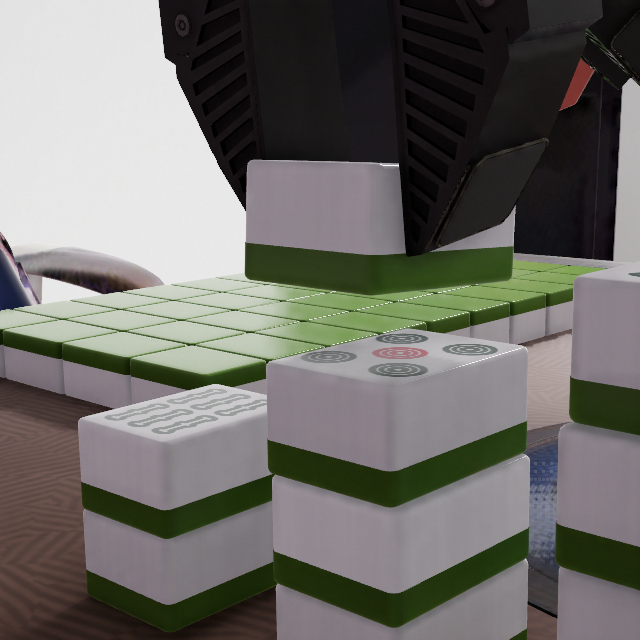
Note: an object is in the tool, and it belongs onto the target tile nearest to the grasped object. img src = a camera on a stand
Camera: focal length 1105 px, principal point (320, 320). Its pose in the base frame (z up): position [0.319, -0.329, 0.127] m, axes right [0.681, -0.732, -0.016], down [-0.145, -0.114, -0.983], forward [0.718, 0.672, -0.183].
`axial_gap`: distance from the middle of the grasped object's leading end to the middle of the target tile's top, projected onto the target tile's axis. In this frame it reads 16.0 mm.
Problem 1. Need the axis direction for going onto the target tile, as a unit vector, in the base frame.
[0.00, 0.00, -1.00]

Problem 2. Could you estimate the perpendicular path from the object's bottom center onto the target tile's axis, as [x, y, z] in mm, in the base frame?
[3.2, -2.4, 0.0]

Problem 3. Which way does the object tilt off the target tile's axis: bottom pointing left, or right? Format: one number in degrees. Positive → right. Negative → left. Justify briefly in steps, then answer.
Bottom at (381, 280)
20 mm back along its center line: (384, 187)
If it were straight, that would be at (380, 187)
The difference has a component of 3.9 px right
At about 4.74 px/mm, that's 3.9 / 4.74 = 0.8 mm
Its upper end leans asin(0.8 / 20) = 2° that way, so its bottom points left
Final answer: -2

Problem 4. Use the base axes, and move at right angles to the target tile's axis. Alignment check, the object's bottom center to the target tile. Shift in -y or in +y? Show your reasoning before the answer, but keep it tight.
Move right ≈ 3.9 mm, along [0.63, -0.77, 0.00]
Move away from the camera ≈ 1.0 mm, along [0.77, 0.63, 0.00]
y: 3.9 × -0.77 + 1.0 × 0.63 = -2.4 mm
Final answer: -y

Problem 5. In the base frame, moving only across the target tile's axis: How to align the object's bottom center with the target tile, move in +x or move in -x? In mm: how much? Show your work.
Move right ≈ 3.9 mm, along [0.63, -0.77, 0.00]
Move away from the camera ≈ 1.0 mm, along [0.77, 0.63, 0.00]
x: 3.9 × 0.63 + 1.0 × 0.77 = 3.2 mm
Final answer: +x, 3.2 mm

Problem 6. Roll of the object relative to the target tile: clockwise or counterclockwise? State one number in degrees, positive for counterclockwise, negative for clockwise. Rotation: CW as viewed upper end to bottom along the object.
0

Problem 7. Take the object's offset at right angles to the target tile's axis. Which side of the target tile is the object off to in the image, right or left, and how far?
Left, 3.9 mm

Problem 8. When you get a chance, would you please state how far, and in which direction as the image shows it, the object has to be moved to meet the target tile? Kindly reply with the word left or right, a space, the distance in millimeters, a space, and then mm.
right 3.9 mm

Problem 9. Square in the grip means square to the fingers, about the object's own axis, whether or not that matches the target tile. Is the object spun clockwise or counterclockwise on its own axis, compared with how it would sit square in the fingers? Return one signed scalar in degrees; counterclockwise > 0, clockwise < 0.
1

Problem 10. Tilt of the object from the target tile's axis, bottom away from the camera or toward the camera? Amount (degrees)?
Toward, 3°

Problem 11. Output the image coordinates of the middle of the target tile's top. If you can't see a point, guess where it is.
(400, 352)

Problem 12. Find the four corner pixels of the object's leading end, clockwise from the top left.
(239, 280), (389, 268), (516, 281), (371, 297)

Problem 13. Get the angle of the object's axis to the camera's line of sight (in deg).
84°

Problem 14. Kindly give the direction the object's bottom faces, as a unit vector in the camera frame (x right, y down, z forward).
[-0.03, 0.99, 0.14]

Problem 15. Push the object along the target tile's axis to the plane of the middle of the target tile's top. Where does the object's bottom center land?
(381, 353)
